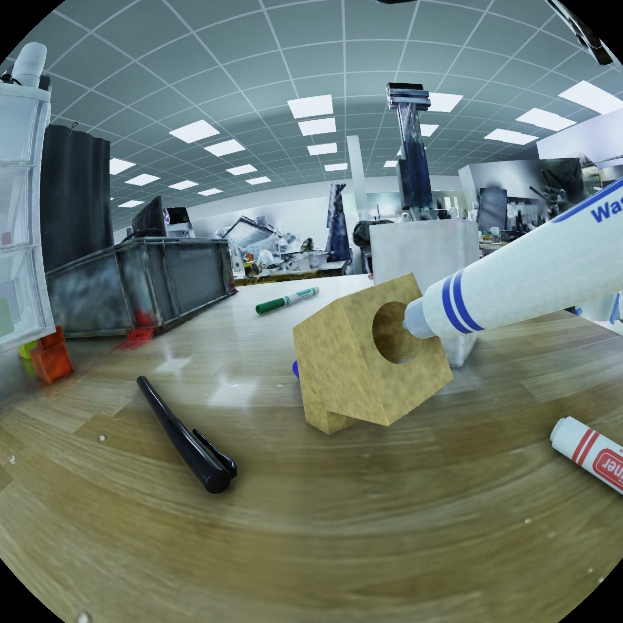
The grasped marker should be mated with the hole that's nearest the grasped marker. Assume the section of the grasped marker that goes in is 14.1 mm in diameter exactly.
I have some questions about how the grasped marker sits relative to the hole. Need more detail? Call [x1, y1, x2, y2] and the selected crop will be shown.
[340, 140, 620, 420]
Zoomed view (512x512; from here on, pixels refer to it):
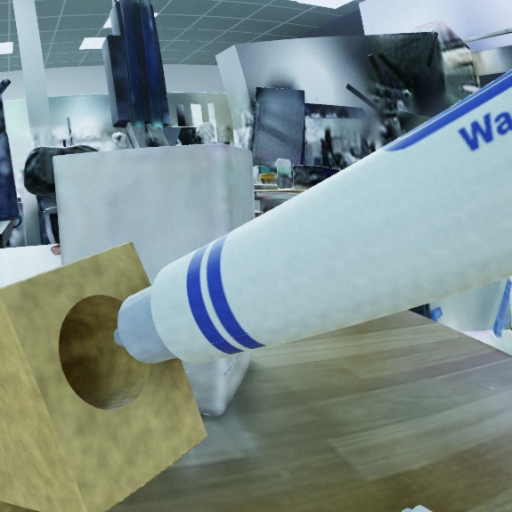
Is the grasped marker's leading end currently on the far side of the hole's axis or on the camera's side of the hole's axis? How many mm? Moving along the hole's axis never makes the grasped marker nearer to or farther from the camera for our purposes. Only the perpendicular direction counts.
1 mm to the far side
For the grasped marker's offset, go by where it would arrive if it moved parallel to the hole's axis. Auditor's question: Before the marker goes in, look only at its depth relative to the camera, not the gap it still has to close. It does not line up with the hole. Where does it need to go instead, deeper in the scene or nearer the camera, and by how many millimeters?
Nearer the camera, 1 mm
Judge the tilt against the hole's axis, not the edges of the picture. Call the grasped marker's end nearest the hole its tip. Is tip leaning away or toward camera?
away
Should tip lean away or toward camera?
toward
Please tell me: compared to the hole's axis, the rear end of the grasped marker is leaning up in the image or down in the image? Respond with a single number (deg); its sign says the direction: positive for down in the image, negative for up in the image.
-1
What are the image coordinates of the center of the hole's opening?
[108, 351]
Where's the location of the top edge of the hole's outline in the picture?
[92, 295]
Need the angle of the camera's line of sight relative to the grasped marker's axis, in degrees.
36
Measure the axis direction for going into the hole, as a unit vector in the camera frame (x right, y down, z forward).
[-0.32, 0.22, 0.92]
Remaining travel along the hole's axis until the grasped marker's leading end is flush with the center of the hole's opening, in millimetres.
2 mm
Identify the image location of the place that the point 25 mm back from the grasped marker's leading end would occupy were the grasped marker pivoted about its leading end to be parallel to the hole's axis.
[235, 300]
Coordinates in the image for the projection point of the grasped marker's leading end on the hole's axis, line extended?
[115, 349]
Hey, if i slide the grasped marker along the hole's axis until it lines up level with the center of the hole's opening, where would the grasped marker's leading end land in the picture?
[110, 340]
